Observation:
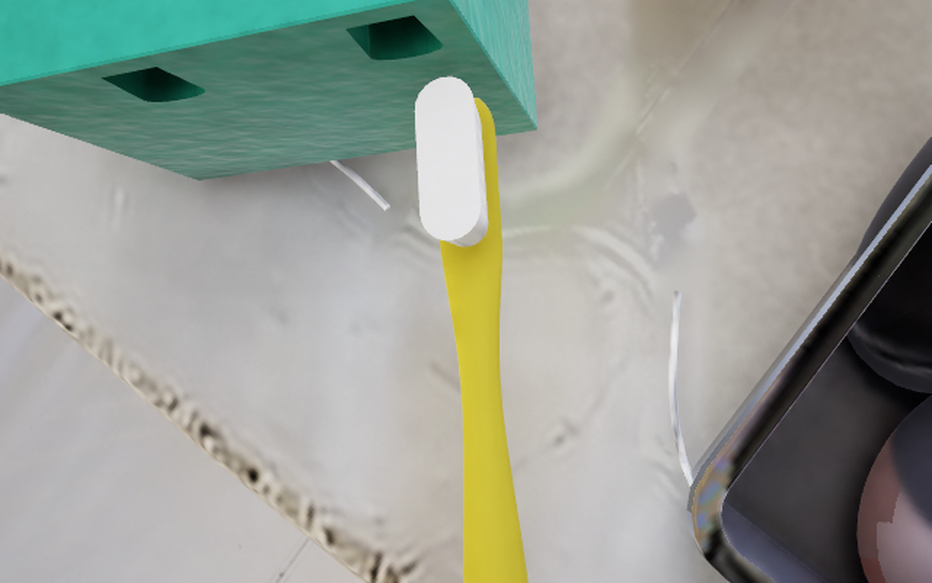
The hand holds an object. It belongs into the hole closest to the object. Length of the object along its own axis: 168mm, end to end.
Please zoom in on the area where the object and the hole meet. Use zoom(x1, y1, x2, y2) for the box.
zoom(260, 0, 670, 410)
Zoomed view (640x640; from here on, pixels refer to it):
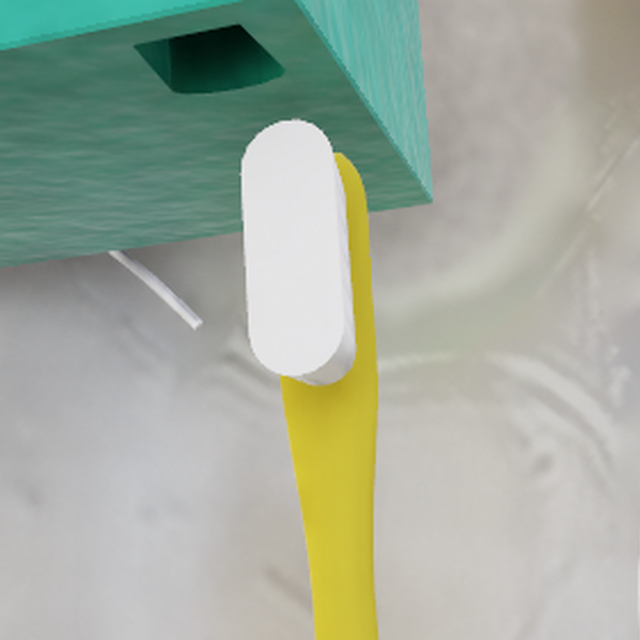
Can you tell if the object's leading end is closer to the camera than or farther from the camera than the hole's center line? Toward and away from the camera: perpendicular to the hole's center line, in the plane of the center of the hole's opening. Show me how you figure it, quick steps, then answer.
Leading end at (301,141), hole at (212,63)
Gap along the axis ≈ 8.6 mm
Pushed straight in, it lands at (296,70)
Its miss has a component of 11.7 px farther from the camera
Scale that way ≈ 3.63 px/mm
Offset = 11.7 / 3.63 = 3.2 mm
Answer: farther
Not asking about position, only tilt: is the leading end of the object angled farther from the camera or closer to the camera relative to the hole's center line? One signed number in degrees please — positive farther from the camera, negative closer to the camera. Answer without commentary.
+7
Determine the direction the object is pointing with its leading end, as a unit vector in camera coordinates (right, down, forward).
[-0.06, -0.98, 0.21]
